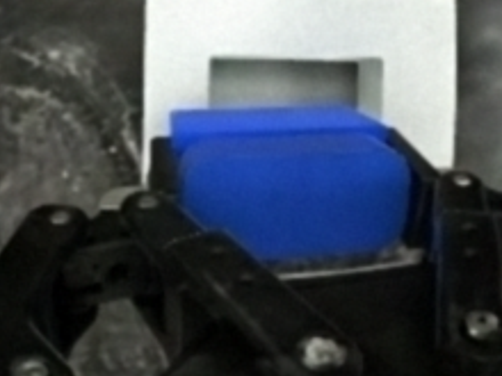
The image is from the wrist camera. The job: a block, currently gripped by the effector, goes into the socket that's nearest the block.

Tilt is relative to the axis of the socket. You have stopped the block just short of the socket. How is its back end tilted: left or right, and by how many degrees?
Right, 5.0°
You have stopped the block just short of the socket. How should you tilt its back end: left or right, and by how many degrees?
Left, 5.0°
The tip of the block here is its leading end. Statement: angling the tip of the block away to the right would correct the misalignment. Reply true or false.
true
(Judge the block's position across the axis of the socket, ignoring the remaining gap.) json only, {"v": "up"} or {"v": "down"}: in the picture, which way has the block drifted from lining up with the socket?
{"v": "down"}
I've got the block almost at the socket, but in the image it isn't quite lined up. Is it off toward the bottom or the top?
bottom
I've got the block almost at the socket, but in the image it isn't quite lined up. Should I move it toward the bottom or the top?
top
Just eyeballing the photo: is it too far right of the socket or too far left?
It's too far left.
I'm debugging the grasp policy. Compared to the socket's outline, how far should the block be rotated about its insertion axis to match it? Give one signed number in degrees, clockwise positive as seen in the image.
2.0°
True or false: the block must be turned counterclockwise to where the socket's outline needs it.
False
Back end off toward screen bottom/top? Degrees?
Toward screen bottom, 6.6°
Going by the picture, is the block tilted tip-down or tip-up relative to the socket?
tip-up
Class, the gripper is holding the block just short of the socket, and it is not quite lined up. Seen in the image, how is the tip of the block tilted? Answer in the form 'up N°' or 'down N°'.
up 6.6°
